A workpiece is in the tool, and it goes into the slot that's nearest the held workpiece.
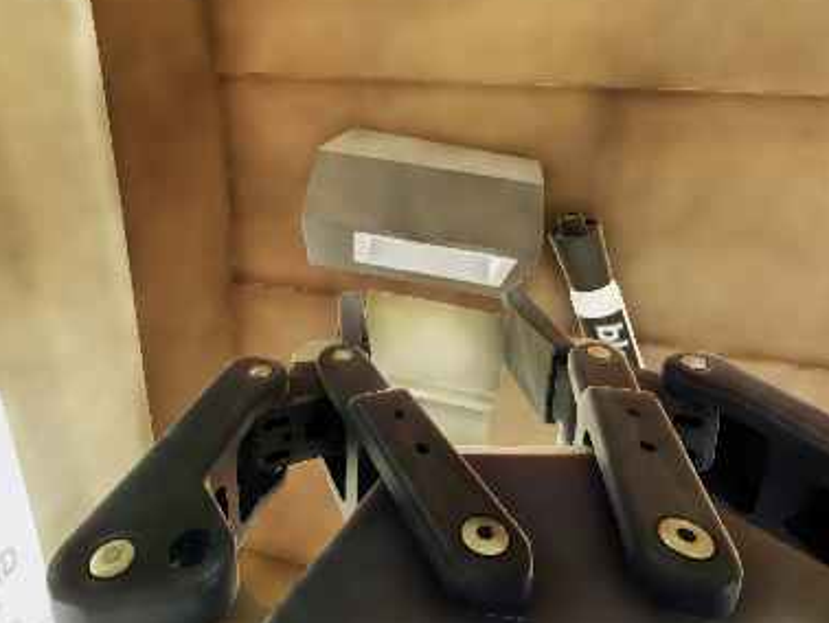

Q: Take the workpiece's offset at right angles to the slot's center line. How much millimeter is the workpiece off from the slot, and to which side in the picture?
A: 3 mm to the right

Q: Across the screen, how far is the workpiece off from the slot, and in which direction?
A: 3 mm to the right

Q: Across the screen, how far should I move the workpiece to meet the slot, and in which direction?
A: 3 mm to the left
